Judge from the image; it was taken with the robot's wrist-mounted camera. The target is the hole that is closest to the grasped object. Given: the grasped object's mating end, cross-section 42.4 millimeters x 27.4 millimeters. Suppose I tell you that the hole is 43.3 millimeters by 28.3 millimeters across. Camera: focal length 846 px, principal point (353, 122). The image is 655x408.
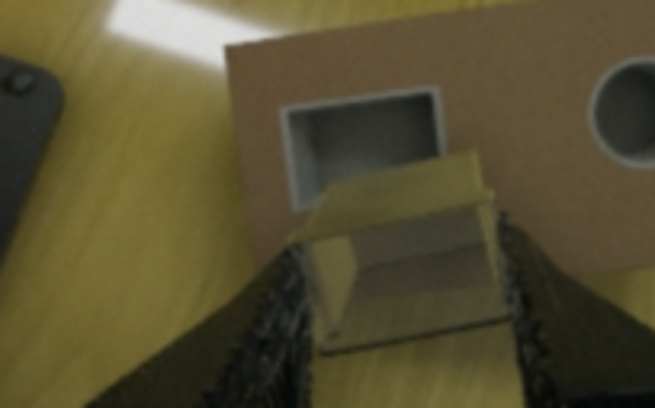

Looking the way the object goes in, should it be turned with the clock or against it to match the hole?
With it

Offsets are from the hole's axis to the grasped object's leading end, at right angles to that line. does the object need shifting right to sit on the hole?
no

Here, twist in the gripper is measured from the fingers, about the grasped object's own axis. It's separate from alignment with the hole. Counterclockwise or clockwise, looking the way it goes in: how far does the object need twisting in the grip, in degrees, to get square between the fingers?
clockwise, 7 degrees

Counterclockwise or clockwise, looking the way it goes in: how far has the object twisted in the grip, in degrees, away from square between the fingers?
counterclockwise, 7 degrees

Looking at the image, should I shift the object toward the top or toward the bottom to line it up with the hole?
Shift it toward the top of the image.

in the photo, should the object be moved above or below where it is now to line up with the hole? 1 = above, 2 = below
1

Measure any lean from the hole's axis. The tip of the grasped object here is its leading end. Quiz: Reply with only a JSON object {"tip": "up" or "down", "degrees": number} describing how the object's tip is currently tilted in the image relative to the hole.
{"tip": "up", "degrees": 8}
